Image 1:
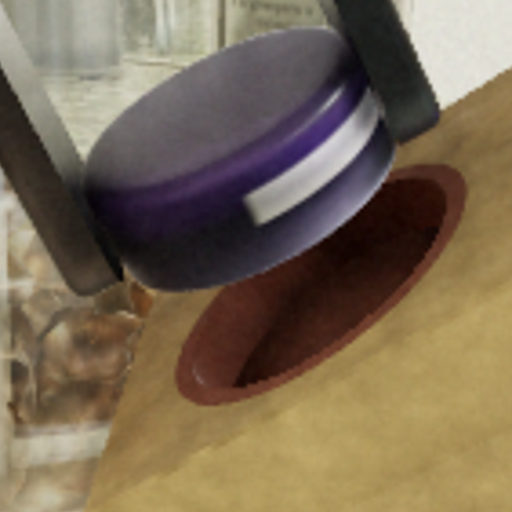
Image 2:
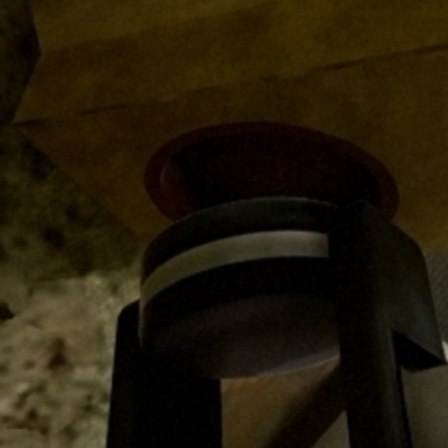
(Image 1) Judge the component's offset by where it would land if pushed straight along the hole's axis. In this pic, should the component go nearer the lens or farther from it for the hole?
Nearer

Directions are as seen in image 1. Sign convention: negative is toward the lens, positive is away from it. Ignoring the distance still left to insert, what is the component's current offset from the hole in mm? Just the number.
2.2

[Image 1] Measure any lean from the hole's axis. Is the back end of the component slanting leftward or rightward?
It slants rightward.

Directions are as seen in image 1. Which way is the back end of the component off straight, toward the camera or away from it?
Toward the camera, by 7°.
